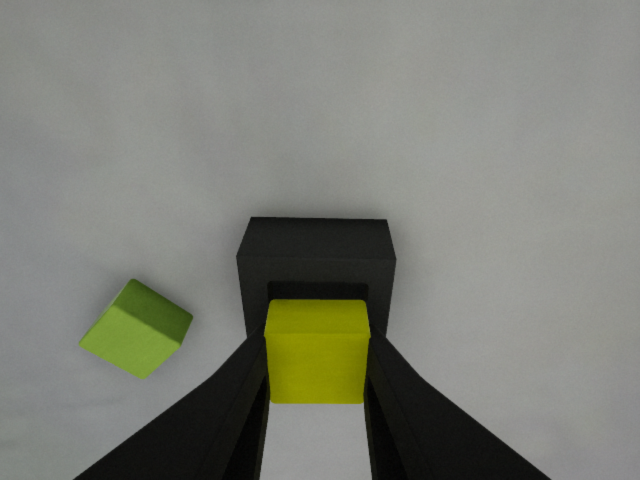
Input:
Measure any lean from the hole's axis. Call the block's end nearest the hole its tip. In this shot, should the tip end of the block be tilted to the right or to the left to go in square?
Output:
It should be tilted to the right.
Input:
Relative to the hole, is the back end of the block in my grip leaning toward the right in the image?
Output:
Yes
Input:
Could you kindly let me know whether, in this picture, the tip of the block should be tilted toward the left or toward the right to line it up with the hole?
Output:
The tip should be tilted toward the right.
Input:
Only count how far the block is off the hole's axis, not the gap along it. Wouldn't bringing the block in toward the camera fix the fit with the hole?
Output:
Yes
